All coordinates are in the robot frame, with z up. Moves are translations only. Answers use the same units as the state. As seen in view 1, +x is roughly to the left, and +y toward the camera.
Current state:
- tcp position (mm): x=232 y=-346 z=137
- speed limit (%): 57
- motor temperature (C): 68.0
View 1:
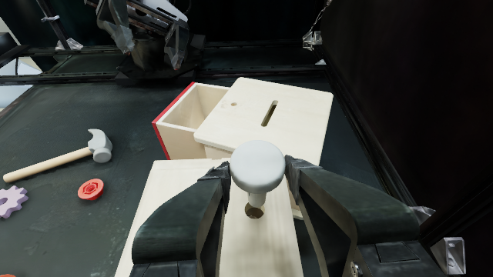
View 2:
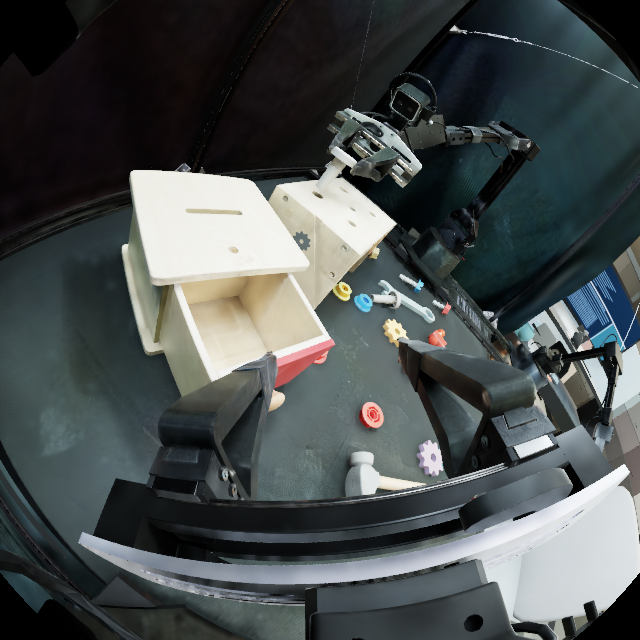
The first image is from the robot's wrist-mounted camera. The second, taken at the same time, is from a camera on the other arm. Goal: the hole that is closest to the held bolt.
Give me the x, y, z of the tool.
x=232 y=-346 z=137
